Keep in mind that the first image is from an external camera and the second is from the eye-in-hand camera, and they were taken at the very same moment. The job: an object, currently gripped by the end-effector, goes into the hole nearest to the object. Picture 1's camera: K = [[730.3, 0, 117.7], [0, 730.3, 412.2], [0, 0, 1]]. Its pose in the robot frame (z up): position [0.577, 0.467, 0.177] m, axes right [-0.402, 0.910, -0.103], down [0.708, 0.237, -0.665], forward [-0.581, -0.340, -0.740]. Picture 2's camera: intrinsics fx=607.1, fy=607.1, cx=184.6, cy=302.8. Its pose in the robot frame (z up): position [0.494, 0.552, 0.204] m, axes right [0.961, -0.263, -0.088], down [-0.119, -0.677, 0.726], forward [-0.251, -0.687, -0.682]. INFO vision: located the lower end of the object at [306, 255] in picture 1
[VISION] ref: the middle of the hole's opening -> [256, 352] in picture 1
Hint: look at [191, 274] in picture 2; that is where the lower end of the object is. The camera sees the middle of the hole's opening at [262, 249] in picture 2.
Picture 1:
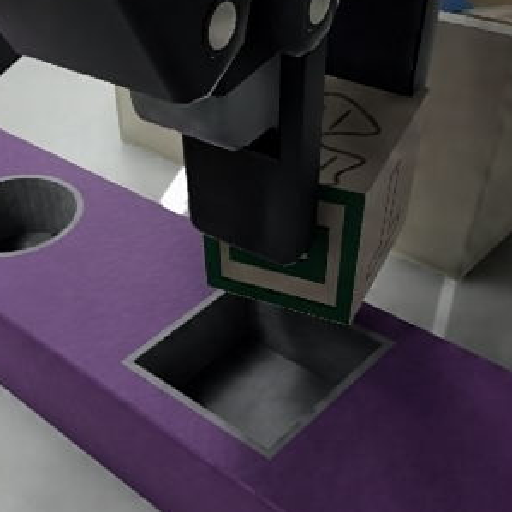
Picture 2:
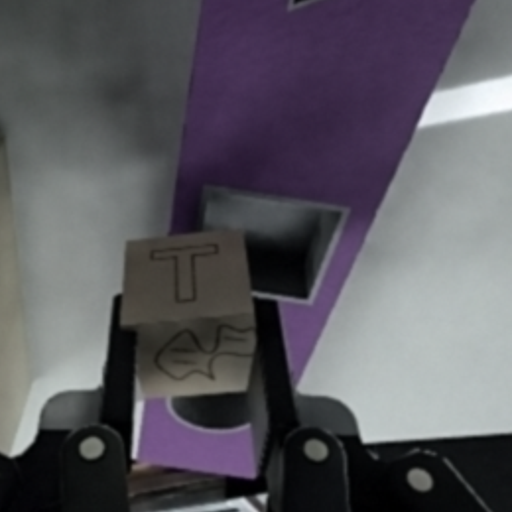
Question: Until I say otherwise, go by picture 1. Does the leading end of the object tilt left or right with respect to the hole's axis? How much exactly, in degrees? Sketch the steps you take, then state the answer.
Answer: Leading end at [306, 255]
10 mm back along its center line: [308, 215]
If it were straight, that would be at [310, 212]
The difference has a component of 2.1 px left
At about 5.45 px/mm, that's 2.1 / 5.45 = 0.4 mm
Its tail end leans asin(0.4 / 10) = 2° that way, so its leading end points right
So: right, 2 degrees
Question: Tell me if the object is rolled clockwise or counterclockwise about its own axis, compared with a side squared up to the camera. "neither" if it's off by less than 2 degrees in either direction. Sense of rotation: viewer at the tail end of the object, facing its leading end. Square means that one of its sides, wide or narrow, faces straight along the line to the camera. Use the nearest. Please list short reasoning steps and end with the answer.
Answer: Across its leading end, its midline runs from [239, 239] to [378, 273]
Square to the camera, that would run from [233, 255] to [382, 256]
So it's rolled about 20° clockwise
So: clockwise
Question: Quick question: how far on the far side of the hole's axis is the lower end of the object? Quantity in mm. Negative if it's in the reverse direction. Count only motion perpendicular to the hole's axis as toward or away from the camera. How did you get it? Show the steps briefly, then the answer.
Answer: Picture 1: leading end at [306, 255], hole at [256, 352]
Picture 2: leading end at [191, 274], hole at [262, 249]
Let g be the gap along the axis, d the offset away from picture 1's camera, and s the offset to the right in picture 1
s ≈ 8.2 mm
In picture 1 it looks 19.6 mm out along the axis: 0.72 g + 0.69 d - 0.03 s = 19.6
In picture 2 it looks -19.1 mm across the axis (right is positive): -0.92 d - 0.39 s = -19.1
Solving: g = 11.0 mm, d = 17.3 mm
So: 17.3
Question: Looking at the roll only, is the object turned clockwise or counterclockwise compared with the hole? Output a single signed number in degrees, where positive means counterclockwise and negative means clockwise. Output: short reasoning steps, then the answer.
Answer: Across its leading end, its midline runs from [239, 239] to [378, 273]
Matched to the hole, that would run from [249, 228] to [369, 285]
So it's rolled about 15° counterclockwise
So: 15
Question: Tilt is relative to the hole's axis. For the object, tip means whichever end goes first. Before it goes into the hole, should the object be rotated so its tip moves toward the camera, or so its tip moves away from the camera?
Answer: It should be rotated so its tip moves toward the camera.
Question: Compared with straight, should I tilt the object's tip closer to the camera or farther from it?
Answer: Closer to the camera.
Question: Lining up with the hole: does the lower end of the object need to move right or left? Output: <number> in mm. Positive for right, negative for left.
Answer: -8.2
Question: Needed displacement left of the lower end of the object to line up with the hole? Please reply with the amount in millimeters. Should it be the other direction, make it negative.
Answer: 8.2
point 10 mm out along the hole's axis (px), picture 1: [258, 314]
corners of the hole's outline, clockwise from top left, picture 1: [132, 361], [247, 275], [383, 343], [267, 449]
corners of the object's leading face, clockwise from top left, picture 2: [125, 239], [243, 227], [249, 305], [145, 315]
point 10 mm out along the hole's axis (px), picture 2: [262, 274]
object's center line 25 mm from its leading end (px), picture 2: [192, 345]
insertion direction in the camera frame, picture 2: [0.09, -0.73, 0.68]
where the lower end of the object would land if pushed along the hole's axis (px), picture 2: [194, 247]
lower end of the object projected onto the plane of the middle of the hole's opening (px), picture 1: [301, 298]
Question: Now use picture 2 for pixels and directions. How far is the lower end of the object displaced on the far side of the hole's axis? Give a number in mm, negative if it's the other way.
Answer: 0.7
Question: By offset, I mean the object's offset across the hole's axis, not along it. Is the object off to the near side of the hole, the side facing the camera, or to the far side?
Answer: far
